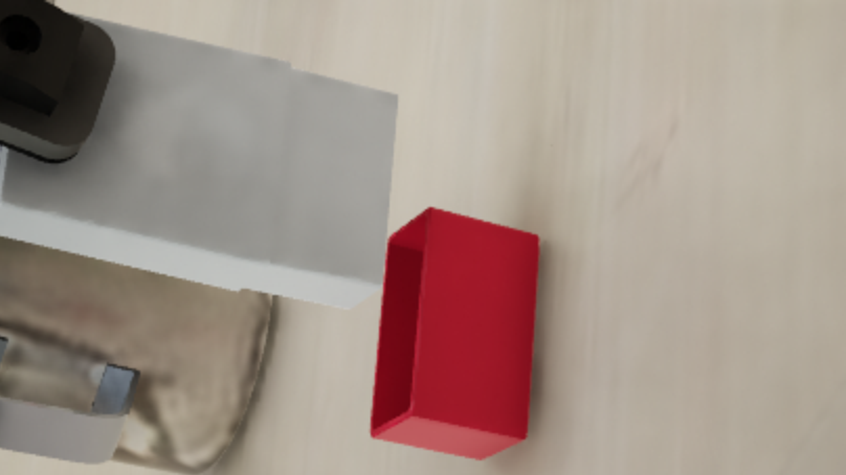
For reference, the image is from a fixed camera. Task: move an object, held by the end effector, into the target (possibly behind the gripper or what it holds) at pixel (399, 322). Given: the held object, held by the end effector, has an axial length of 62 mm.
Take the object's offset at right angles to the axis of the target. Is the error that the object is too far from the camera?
Yes
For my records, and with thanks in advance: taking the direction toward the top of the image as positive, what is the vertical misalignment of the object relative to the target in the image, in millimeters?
+18.6 mm
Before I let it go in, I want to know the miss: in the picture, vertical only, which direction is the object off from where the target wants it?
Up
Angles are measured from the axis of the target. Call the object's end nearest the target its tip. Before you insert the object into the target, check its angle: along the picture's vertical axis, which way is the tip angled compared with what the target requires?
Up
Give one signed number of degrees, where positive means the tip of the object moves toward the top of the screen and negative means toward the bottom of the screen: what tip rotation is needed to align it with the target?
-2
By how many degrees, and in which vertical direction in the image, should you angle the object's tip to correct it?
2° down
